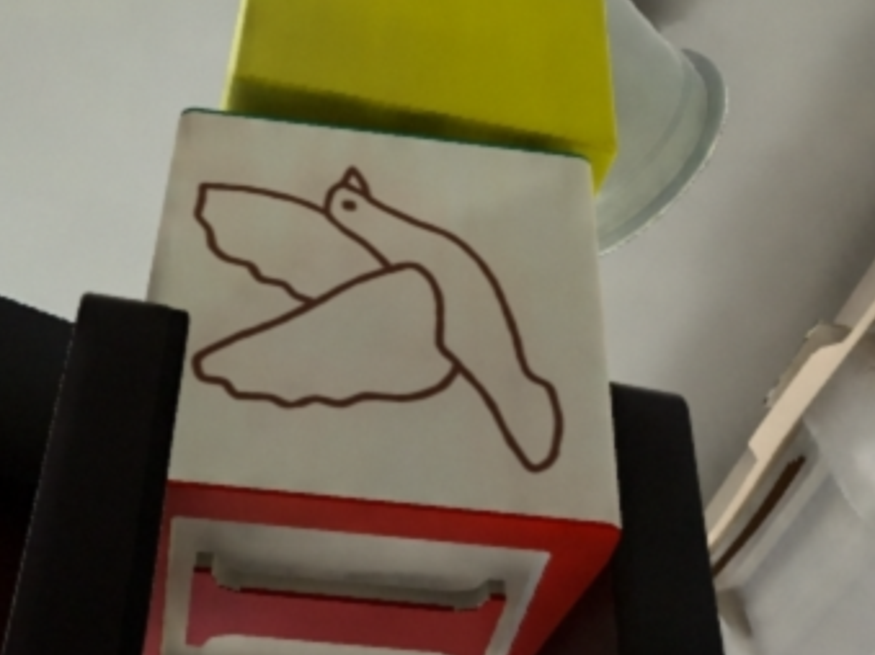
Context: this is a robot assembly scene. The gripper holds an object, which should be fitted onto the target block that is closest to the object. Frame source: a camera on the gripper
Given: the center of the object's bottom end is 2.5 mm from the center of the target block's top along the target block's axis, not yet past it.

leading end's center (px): [362, 260]
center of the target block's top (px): [385, 240]
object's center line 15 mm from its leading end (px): [353, 425]
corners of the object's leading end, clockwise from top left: [179, 104], [593, 154], [513, 388], [163, 351]
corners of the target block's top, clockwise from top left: [232, 75], [623, 151], [511, 374], [176, 318]
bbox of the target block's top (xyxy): [176, 75, 623, 374]
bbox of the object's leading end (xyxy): [163, 104, 593, 388]
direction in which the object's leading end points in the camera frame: [0.02, -0.70, 0.72]
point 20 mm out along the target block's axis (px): [374, 459]
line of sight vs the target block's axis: 50°
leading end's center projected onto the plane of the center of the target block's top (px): [364, 236]
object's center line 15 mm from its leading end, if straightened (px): [352, 424]
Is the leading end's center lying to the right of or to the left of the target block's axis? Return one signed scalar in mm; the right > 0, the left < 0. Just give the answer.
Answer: -1.7
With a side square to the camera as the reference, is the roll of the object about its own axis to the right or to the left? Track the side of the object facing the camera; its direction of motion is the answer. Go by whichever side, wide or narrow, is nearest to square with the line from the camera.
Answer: right
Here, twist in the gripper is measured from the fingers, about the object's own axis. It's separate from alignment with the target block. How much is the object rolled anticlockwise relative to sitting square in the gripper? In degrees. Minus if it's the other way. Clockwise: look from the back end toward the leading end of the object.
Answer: 7
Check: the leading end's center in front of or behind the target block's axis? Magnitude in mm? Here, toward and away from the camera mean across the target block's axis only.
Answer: 0.4 mm in front
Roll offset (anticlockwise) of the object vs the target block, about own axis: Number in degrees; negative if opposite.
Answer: 5
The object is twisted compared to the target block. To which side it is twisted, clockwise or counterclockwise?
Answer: Counterclockwise
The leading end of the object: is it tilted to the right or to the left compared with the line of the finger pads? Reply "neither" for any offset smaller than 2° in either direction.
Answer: neither
